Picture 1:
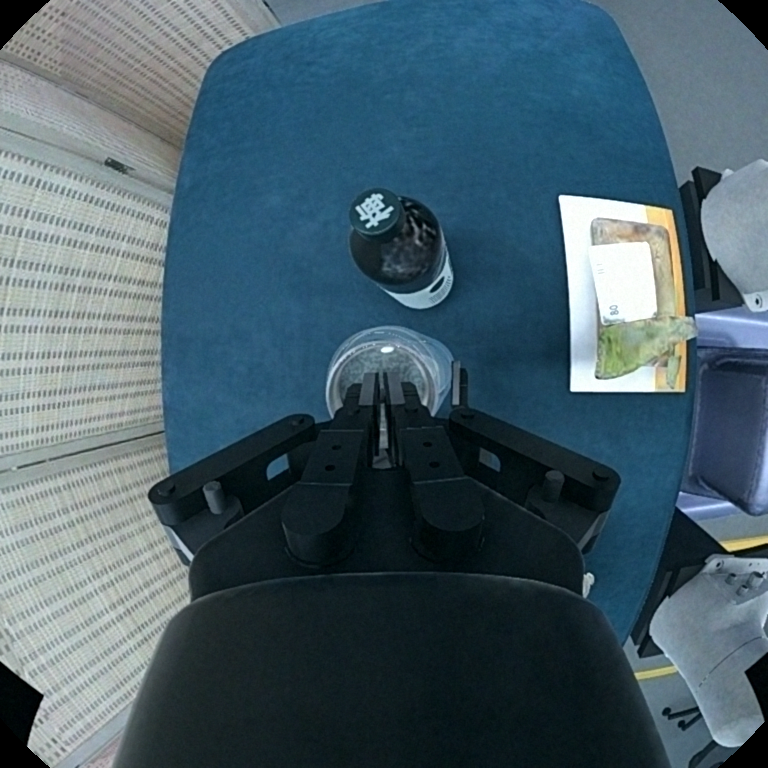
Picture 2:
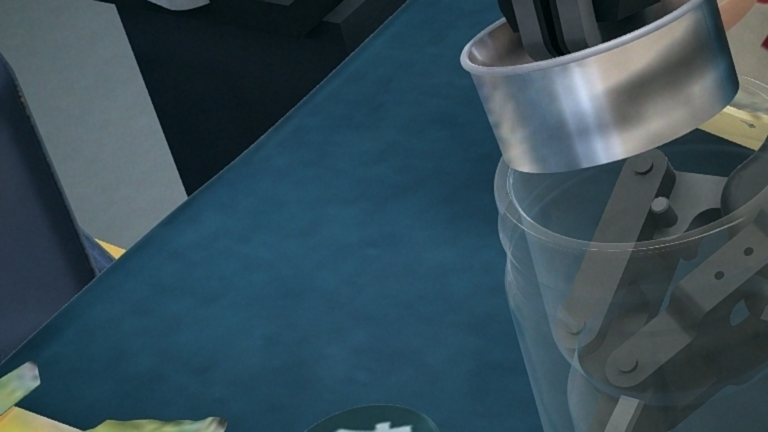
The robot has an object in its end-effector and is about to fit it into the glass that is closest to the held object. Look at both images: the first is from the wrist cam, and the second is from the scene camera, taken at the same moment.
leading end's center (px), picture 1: [381, 385]
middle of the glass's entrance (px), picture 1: [378, 385]
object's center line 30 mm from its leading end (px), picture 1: [382, 402]
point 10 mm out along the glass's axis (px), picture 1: [373, 386]
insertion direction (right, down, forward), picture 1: [0.24, -0.08, 0.97]
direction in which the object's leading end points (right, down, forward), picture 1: [-0.01, -0.24, 0.97]
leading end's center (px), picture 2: [620, 119]
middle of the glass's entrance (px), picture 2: [646, 155]
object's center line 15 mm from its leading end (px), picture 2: [596, 48]
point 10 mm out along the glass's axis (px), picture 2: [637, 113]
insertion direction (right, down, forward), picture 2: [0.25, 0.79, 0.57]
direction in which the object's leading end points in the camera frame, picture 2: [0.34, 0.89, 0.30]
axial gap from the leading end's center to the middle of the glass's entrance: 8.4 mm
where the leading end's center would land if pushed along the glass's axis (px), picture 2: [628, 154]
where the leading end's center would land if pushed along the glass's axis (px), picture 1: [385, 383]

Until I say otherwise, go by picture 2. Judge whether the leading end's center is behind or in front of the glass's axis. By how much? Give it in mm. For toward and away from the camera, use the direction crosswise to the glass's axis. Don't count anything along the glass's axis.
behind, 1.6 mm

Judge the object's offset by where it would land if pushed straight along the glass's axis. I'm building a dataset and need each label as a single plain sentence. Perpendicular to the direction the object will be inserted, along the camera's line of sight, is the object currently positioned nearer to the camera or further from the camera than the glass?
It is positioned further from the camera.

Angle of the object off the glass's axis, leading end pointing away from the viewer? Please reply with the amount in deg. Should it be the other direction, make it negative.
-16

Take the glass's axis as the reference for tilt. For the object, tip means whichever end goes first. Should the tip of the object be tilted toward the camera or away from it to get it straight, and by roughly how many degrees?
Away from the camera, 16°

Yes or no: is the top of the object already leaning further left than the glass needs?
yes

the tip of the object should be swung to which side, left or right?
left

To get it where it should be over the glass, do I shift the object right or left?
right

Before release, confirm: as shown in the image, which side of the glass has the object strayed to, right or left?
Left

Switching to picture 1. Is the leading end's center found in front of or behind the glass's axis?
in front

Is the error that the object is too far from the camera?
No
